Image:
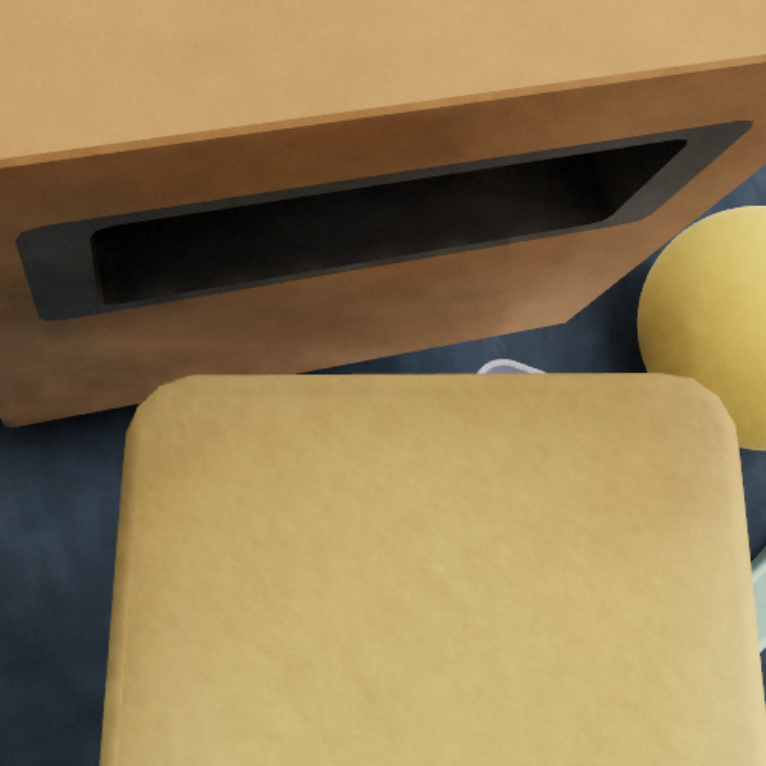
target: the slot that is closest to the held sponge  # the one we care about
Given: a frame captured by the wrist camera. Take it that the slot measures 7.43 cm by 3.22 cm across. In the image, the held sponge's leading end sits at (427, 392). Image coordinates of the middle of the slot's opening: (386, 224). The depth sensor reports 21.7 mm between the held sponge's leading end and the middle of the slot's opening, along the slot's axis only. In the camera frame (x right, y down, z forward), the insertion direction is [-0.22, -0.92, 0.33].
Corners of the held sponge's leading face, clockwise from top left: (154, 371), (705, 368), (663, 410), (197, 411)
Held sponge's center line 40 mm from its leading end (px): (431, 743)
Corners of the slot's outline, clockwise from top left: (88, 229), (695, 136), (605, 221), (98, 307)
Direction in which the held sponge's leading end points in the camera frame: [0.01, -0.93, 0.36]
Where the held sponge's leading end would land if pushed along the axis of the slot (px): (389, 230)
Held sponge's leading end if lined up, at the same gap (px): (425, 389)
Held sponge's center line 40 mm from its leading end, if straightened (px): (509, 732)

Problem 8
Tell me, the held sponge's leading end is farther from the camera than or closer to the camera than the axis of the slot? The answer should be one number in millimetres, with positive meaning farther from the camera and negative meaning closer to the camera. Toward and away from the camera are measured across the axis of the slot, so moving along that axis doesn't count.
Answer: 3

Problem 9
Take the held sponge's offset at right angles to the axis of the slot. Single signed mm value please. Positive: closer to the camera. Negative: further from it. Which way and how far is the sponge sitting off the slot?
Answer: -3

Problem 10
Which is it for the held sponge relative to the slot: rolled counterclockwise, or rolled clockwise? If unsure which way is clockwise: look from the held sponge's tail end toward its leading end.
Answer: Counterclockwise

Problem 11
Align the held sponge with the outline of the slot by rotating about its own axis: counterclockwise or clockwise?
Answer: Clockwise

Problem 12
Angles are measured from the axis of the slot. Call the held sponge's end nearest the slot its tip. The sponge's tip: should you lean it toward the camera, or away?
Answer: toward

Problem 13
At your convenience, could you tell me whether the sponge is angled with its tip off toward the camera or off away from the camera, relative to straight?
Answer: Away

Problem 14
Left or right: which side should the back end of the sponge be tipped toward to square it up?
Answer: Right

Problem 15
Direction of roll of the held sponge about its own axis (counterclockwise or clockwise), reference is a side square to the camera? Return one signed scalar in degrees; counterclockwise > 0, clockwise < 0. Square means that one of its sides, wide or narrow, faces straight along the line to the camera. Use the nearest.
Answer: 0
